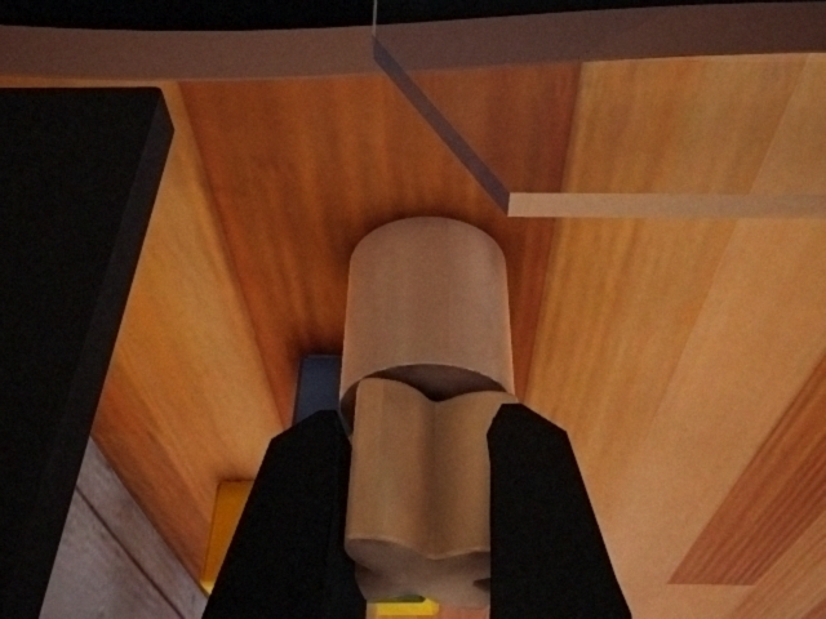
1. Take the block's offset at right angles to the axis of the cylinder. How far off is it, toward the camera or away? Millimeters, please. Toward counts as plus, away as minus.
+0.8 mm
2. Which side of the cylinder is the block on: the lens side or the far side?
the lens side
